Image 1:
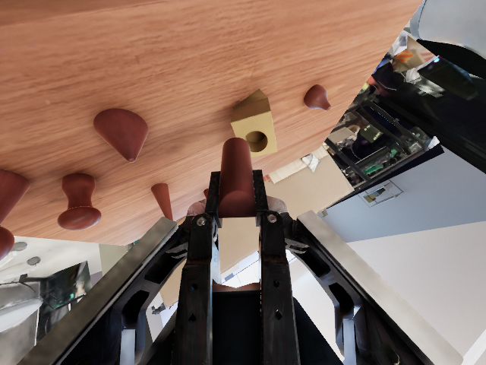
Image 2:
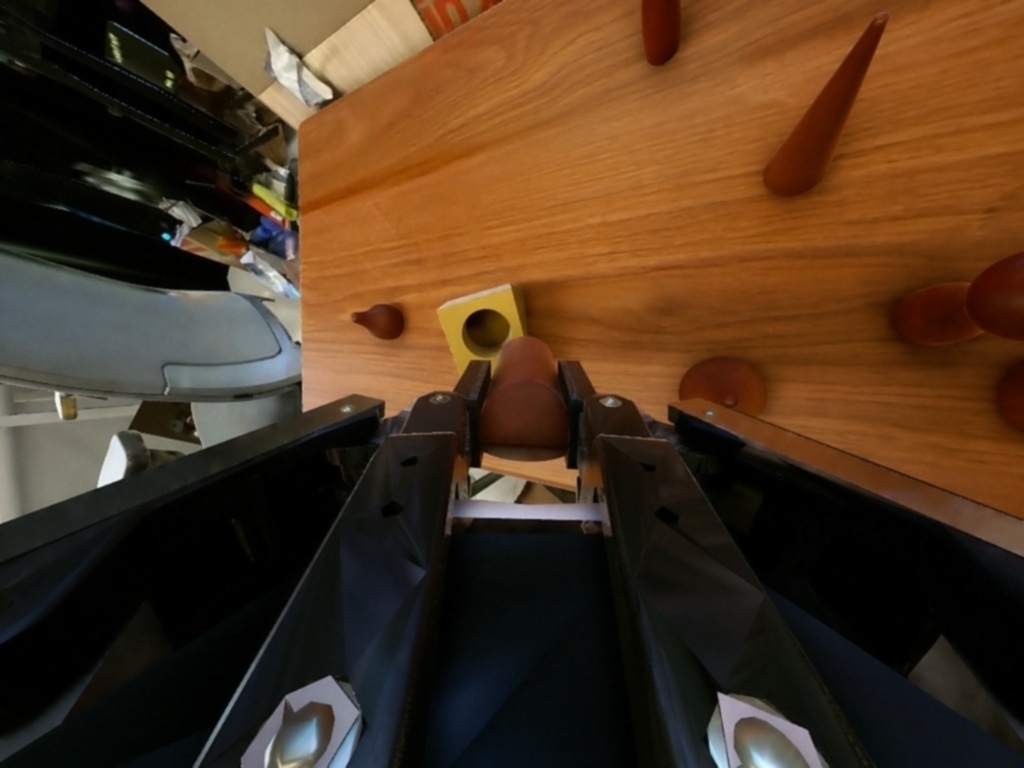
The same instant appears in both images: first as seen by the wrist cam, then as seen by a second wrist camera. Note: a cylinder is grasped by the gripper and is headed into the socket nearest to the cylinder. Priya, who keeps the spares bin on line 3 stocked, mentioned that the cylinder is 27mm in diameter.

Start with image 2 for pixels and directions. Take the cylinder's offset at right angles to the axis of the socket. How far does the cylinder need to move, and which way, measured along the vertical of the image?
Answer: 8.7 mm toward the top
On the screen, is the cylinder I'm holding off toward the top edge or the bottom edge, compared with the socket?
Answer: bottom
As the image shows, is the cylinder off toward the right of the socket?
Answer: Yes
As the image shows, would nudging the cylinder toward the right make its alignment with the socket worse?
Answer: Yes
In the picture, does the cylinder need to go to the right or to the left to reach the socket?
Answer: It needs to go to the left.
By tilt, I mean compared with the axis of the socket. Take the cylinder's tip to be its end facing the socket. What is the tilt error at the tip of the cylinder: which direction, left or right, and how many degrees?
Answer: Right, 5°
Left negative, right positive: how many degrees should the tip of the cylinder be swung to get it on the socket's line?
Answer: -5°
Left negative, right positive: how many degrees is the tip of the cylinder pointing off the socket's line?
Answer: 5°
